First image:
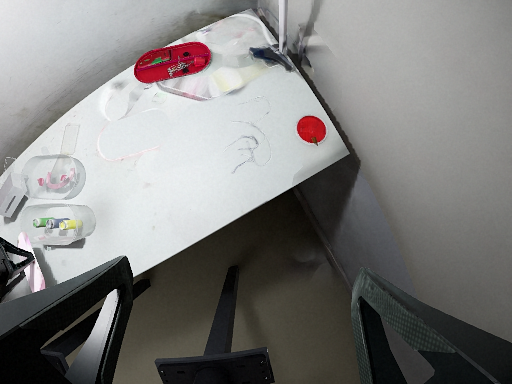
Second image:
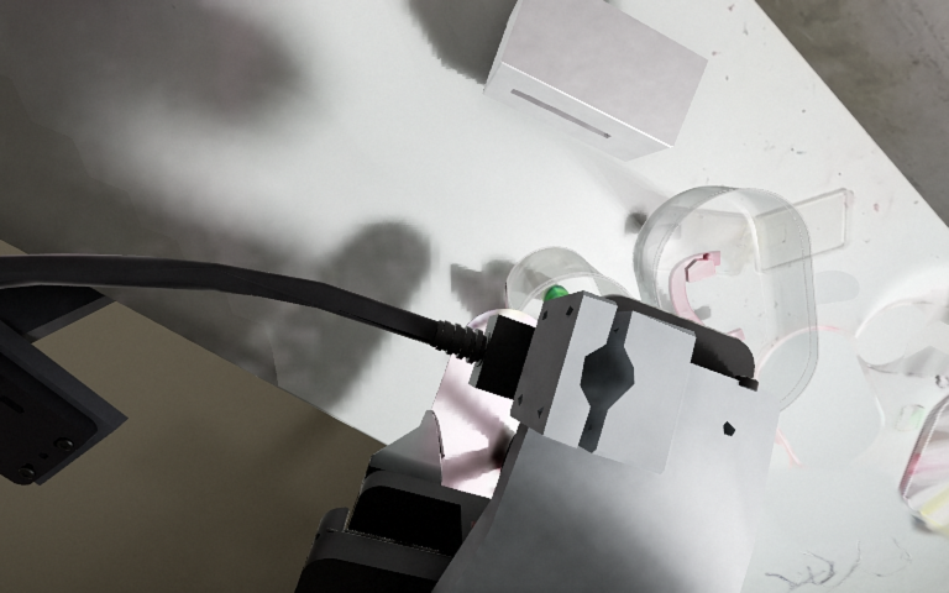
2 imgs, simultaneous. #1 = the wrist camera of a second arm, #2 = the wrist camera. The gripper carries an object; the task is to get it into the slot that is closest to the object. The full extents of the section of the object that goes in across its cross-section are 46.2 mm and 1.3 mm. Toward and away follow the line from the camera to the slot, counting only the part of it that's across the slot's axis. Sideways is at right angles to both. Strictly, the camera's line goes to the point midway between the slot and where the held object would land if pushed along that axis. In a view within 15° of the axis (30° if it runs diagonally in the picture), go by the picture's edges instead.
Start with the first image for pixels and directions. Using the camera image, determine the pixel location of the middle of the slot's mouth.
x=10, y=204
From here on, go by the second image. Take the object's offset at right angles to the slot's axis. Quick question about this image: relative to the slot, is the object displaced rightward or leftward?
It's displaced rightward.
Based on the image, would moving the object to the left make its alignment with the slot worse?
No
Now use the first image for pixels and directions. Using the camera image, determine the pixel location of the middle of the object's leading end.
x=19, y=234
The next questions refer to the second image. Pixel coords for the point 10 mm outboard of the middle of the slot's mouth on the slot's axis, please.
x=554, y=135
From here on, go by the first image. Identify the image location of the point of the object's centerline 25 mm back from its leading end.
x=22, y=245
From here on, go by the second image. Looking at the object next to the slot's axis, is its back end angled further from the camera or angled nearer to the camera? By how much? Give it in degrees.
Nearer, 1 degree
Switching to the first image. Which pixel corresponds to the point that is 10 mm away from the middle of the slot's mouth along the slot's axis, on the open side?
x=10, y=208
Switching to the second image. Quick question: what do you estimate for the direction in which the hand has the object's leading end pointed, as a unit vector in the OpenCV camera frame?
[0.34, -0.94, -0.07]
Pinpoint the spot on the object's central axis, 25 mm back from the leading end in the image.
x=502, y=361
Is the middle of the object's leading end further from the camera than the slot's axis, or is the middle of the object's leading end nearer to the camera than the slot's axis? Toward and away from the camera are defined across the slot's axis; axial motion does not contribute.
Nearer
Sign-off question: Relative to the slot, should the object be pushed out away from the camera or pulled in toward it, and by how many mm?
Out away from the camera, 2.8 mm
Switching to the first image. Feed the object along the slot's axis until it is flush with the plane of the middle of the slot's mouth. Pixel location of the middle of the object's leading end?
x=10, y=199
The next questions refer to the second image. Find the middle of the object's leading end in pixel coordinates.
x=520, y=311
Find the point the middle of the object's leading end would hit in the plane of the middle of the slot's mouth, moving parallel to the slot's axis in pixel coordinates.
x=594, y=122
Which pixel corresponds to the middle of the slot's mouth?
x=562, y=114
